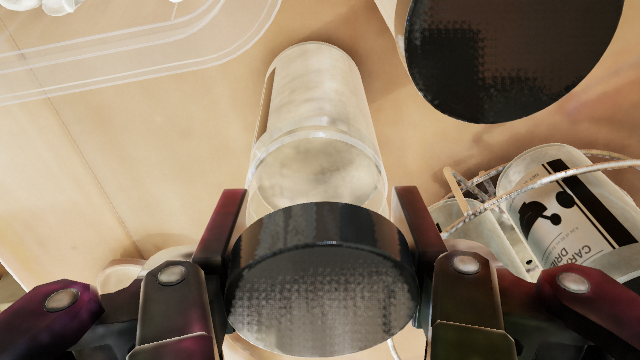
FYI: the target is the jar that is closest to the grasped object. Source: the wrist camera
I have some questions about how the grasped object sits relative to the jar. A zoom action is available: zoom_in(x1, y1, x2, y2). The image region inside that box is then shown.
zoom_in(190, 50, 500, 360)
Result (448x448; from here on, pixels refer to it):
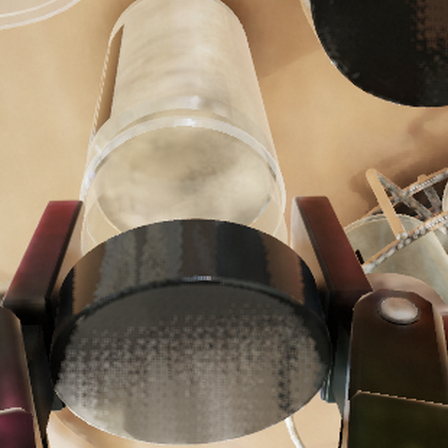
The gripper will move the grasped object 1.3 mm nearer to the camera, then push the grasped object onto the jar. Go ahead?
No. Swing the grasped object's rear end 4 degrees nearer to the camera, pivoting on its leading end. Then make that move, and slide it straight on.
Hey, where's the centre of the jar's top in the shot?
[184, 248]
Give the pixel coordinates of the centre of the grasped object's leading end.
[188, 312]
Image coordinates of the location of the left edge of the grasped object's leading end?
[58, 320]
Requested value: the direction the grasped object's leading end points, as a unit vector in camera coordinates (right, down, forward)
[-0.05, -0.64, 0.77]
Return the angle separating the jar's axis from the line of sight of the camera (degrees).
42
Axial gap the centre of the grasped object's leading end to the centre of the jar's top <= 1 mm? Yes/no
no
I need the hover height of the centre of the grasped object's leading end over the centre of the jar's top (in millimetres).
15.1
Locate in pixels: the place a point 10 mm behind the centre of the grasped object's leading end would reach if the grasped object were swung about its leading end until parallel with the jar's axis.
[190, 359]
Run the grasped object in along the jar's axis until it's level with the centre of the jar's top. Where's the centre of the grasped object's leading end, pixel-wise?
[185, 253]
